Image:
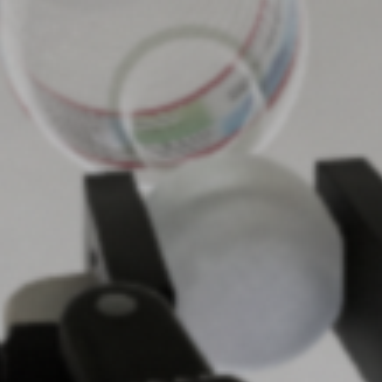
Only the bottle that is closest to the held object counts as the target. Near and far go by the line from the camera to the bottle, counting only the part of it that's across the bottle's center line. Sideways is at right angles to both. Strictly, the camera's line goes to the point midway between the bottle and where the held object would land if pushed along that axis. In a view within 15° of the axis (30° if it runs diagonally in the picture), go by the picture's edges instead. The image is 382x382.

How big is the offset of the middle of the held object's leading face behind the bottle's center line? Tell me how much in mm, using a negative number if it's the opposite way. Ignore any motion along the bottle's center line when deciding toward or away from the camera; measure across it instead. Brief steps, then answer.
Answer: Leading end at (228, 246), bottle at (199, 124)
Gap along the axis ≈ 32.9 mm
Pushed straight on, it lands at (186, 155)
Its miss has a component of 22.4 px away from the viewer
Scale that way ≈ 5.58 px/mm
Offset = 22.4 / 5.58 = 4.0 mm
=> 4.0
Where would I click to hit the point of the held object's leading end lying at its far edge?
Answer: (268, 329)
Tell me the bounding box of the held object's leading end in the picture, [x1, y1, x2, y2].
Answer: [126, 150, 329, 338]
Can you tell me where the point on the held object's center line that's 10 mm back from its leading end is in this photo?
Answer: (243, 279)
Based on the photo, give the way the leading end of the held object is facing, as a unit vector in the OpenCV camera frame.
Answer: [-0.01, -0.26, 0.97]
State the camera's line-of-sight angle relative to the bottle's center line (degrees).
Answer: 24°
